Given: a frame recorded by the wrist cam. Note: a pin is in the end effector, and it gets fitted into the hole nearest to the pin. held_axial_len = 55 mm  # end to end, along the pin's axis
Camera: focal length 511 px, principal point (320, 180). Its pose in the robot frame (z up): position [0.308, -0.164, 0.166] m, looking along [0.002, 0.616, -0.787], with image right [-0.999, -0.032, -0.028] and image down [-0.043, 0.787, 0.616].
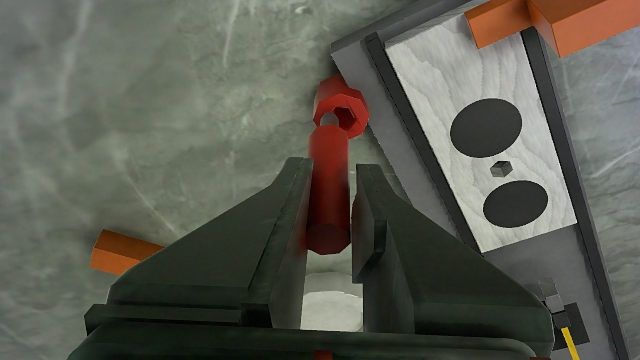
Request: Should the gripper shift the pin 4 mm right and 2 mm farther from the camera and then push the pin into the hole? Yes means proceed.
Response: No. Tilt the pin's back end 4.0 deg closer to the camera, pivoting on its leading end. Then make that move, and slide it straight in.

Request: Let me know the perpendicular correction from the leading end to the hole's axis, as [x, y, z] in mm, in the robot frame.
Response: [-3.9, 1.6, 0.0]

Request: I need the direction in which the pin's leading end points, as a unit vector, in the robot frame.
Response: [0.00, -0.07, -1.00]

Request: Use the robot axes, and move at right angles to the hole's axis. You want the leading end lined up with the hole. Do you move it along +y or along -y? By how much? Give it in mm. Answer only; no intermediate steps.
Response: 2 mm +y

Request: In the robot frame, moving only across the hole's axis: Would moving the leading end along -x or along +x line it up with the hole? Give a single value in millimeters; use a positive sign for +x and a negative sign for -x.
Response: -4

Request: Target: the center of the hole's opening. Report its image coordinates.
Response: (341, 118)

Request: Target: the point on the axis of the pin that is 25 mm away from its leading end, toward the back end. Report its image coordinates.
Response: (328, 164)

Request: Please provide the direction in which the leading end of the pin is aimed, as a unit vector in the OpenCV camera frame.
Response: [0.03, -0.67, 0.74]

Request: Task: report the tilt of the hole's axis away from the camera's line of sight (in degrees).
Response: 31.2

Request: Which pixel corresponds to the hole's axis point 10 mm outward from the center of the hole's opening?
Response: (341, 134)

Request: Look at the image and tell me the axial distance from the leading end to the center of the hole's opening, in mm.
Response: 1

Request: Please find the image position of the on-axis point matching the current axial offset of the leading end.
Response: (341, 120)

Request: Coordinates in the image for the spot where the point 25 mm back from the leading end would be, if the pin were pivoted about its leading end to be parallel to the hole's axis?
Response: (328, 159)

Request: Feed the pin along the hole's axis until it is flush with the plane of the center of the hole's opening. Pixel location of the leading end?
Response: (329, 114)
